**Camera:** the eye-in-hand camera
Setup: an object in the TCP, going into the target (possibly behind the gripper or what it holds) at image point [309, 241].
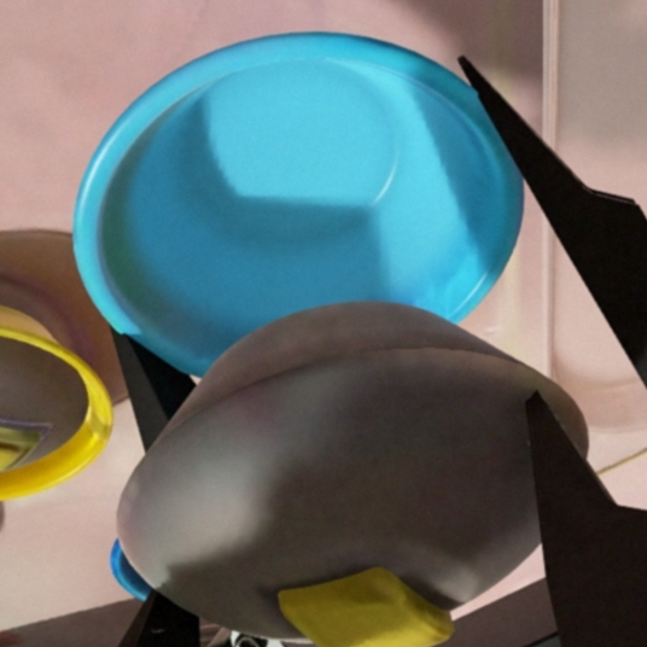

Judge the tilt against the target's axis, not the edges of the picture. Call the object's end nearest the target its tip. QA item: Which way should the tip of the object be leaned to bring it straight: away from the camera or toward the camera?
The tip should be leaned 3.7° away from the camera.
